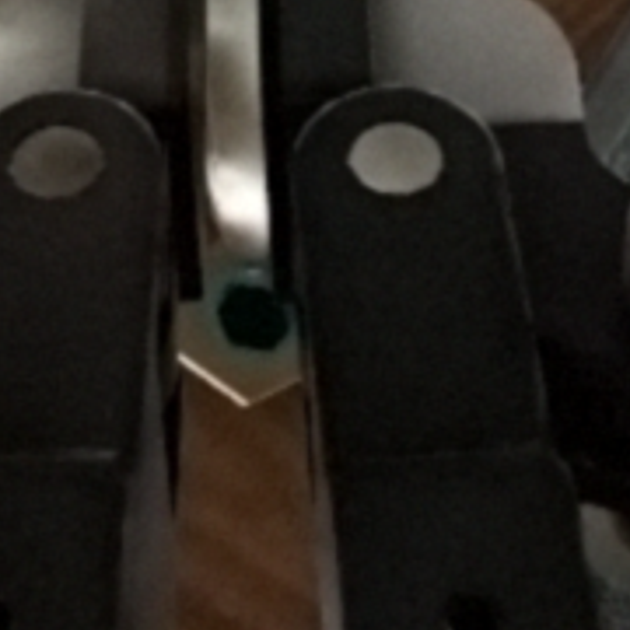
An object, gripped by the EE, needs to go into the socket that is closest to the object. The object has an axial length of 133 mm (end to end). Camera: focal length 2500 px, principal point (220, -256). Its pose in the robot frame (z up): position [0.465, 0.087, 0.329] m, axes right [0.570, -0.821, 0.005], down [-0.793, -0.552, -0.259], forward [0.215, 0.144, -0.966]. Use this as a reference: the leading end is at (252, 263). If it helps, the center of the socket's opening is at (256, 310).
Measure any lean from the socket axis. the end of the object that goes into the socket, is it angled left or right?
right

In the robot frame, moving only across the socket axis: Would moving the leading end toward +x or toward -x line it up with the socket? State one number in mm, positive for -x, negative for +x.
3.9

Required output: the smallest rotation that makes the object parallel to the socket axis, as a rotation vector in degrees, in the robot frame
[9, -10, 0]

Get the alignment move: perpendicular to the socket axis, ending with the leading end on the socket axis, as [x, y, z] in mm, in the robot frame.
[-3.9, -3.2, 0.0]

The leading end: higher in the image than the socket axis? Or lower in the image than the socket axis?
Higher

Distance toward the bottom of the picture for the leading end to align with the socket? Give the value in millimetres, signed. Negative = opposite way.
5.0

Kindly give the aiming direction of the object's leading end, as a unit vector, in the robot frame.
[-0.18, -0.16, -0.97]

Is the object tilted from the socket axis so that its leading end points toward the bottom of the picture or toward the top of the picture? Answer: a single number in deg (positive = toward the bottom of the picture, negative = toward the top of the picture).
14

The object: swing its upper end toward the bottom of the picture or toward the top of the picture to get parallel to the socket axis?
Down
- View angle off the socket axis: 3°

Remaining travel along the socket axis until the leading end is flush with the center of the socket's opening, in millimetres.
Hard to tell from nearly end-on: roughly 0 to 27 mm. A look from the side would help.
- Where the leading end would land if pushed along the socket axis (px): (252, 264)
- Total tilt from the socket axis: 14°
